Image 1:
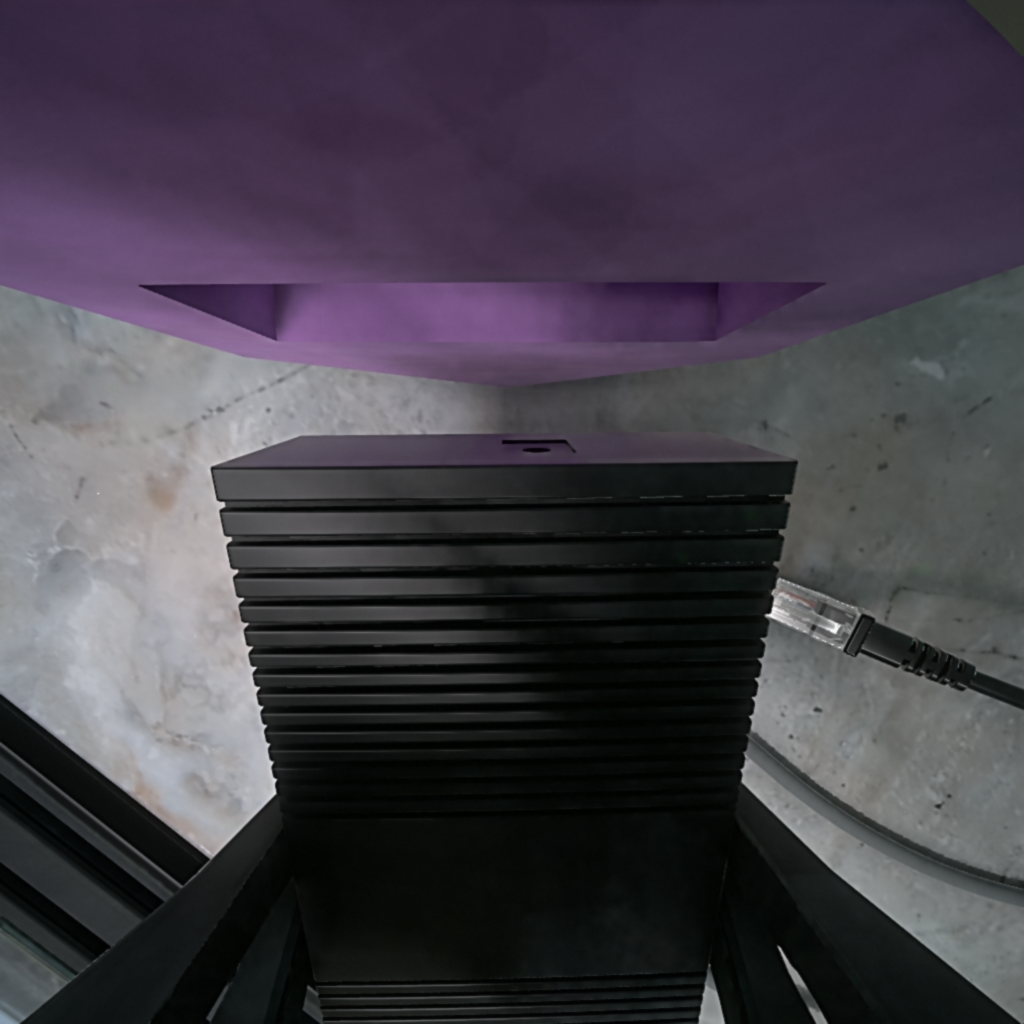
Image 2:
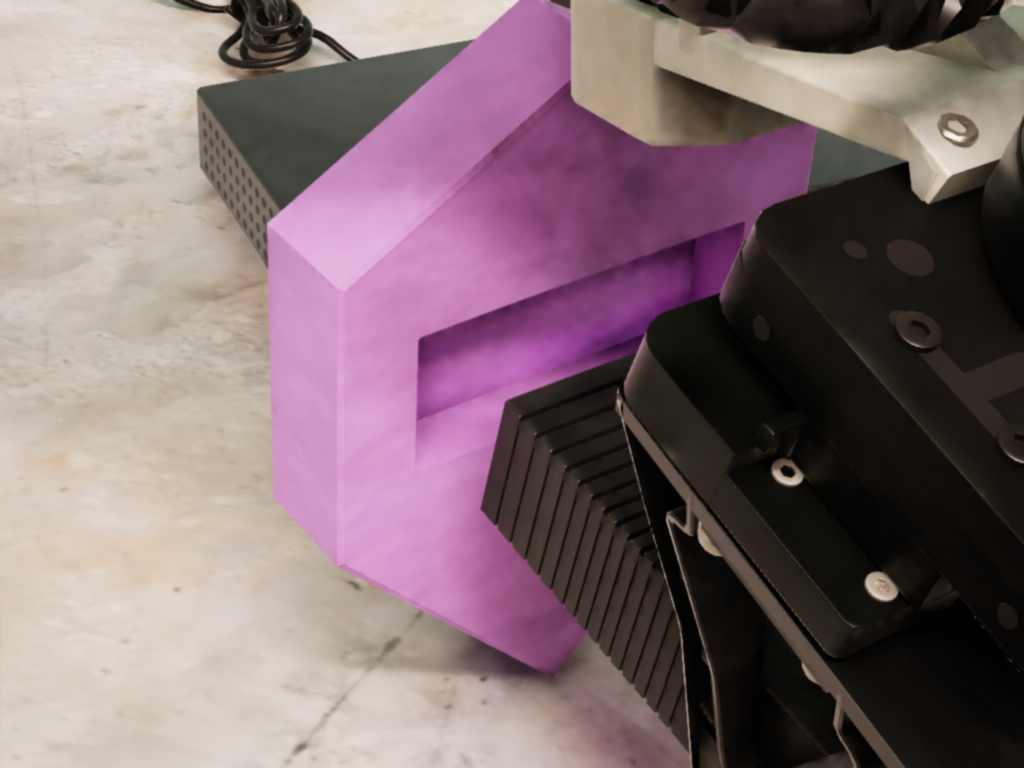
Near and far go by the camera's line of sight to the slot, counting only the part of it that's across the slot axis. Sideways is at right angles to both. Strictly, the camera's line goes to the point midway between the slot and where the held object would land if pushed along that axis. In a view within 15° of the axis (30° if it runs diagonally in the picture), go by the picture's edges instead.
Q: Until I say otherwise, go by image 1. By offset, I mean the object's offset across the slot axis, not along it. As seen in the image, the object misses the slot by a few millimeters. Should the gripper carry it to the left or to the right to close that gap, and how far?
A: To the left, 2.6 mm
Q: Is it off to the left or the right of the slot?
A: right
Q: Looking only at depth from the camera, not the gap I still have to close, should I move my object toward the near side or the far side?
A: Toward the near side.
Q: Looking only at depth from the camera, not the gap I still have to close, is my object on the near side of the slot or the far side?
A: It's on the far side.
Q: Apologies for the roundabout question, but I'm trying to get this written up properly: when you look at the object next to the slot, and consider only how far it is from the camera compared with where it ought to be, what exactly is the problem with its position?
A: It's too far from the camera
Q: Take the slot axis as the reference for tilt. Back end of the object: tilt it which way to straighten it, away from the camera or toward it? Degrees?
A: Toward the camera, 8°
